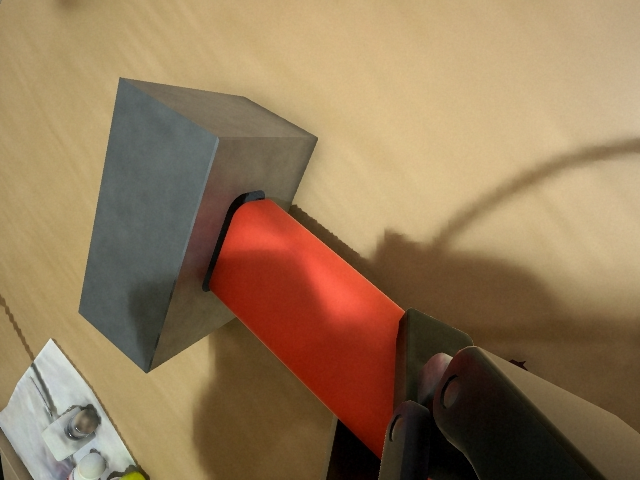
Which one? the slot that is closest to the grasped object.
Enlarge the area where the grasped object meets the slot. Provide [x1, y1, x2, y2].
[170, 100, 540, 470]
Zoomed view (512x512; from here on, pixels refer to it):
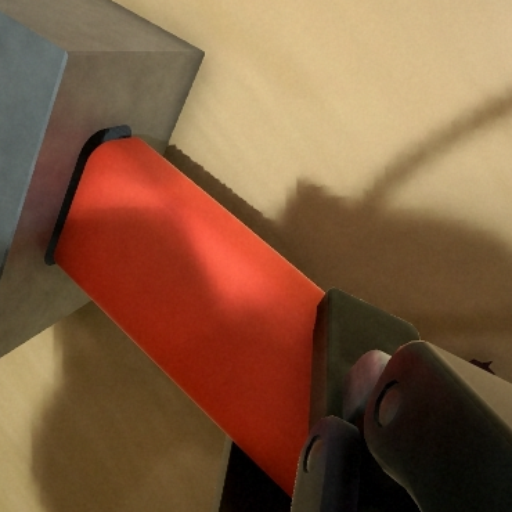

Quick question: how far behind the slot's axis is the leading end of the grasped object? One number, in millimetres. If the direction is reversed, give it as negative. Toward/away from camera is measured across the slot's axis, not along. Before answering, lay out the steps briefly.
Leading end at (97, 201), slot at (88, 196)
Gap along the axis ≈ 2.2 mm
Pushed straight in, it lands at (91, 197)
Its miss has a component of 3.0 px away from the viewer
Scale that way ≈ 1.58 px/mm
Offset = 3.0 / 1.58 = 1.9 mm
Answer: 1.9

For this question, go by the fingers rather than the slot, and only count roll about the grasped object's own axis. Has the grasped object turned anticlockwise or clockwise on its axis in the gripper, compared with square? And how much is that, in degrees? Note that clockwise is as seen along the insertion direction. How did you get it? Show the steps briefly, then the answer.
Across its leading end, its midline runs from (75, 258) to (121, 137)
Square in the fingers, that would run from (74, 258) to (122, 137)
So it's rolled about 1° anticlockwise
Answer: Anticlockwise, 1°

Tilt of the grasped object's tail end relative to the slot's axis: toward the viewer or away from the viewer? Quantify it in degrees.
Toward, 5°

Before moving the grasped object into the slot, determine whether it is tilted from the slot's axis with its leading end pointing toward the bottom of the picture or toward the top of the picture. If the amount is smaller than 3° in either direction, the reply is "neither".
Up

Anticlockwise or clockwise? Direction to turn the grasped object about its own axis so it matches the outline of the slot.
Clockwise
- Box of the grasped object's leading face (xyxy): [53, 136, 141, 261]
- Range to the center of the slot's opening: 15.4 cm
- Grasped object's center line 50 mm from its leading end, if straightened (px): (243, 303)
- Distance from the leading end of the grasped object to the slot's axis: 1.9 mm
